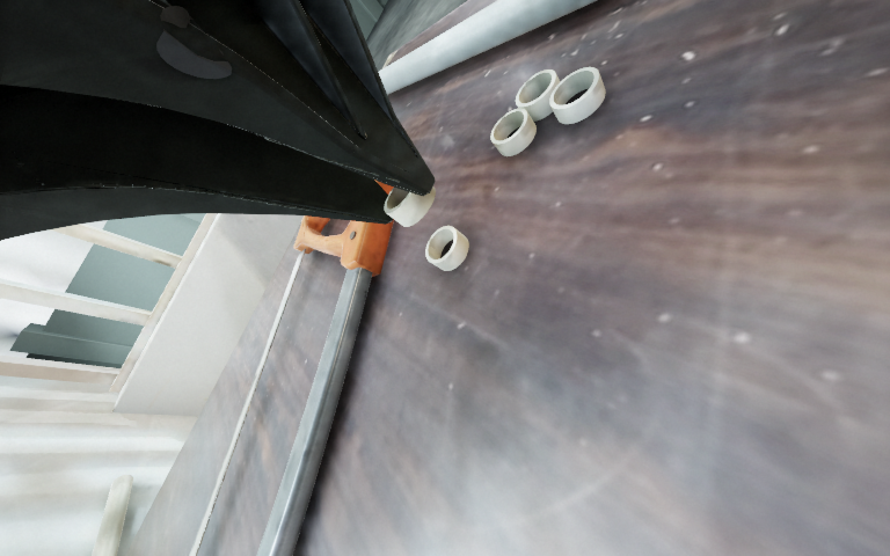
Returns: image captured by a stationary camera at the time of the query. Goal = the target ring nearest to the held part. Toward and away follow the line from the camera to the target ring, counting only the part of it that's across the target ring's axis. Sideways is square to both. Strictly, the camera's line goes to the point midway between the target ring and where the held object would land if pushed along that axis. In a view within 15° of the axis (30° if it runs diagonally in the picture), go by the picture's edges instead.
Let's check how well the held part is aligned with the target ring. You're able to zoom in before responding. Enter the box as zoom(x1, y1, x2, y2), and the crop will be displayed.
zoom(380, 170, 520, 310)
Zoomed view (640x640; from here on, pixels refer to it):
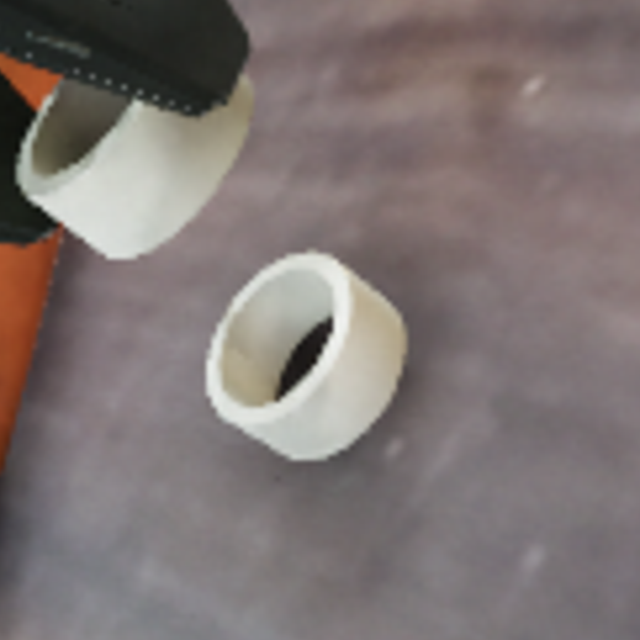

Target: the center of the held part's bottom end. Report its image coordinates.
[173, 166]

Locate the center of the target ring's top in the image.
[275, 336]

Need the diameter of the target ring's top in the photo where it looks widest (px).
194

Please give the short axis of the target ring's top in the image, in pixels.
117

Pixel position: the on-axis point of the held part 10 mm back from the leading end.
[93, 99]

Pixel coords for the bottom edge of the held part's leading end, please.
[106, 256]

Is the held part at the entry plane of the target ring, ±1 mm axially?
no

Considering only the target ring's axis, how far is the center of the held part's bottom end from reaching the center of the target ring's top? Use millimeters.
25.1 mm

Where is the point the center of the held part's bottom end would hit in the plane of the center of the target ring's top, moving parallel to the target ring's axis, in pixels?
[340, 291]

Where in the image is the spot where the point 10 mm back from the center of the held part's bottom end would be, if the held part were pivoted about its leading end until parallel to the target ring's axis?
[94, 106]

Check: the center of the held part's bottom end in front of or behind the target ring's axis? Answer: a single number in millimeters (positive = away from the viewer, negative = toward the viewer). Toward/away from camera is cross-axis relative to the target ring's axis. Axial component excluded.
-4.7

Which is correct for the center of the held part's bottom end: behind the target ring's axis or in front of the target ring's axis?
in front

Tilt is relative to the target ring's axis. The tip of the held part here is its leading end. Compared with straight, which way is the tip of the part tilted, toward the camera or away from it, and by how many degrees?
Toward the camera, 6°

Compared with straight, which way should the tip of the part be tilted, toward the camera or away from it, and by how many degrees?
Away from the camera, 6°

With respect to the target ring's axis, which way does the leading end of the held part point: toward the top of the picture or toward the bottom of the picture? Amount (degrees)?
3 deg down

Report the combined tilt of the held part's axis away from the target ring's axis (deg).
7
